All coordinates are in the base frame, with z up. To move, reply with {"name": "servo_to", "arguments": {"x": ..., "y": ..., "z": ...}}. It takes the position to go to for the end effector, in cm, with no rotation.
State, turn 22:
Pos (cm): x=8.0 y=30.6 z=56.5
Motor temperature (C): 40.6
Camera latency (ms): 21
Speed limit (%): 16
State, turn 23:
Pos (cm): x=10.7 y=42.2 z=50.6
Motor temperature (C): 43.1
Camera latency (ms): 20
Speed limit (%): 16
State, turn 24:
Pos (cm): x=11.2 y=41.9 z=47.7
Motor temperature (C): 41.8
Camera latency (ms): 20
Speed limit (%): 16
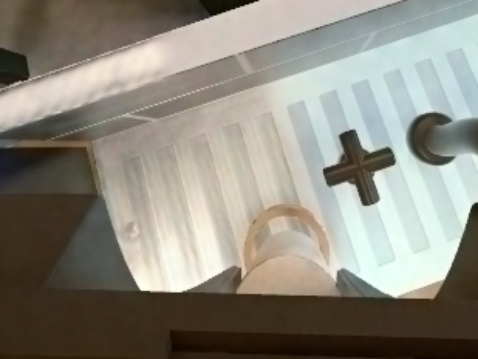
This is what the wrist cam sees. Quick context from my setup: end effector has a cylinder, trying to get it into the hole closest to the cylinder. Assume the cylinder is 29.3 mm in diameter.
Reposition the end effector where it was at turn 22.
{"name": "servo_to", "arguments": {"x": 8.0, "y": 30.6, "z": 56.5}}
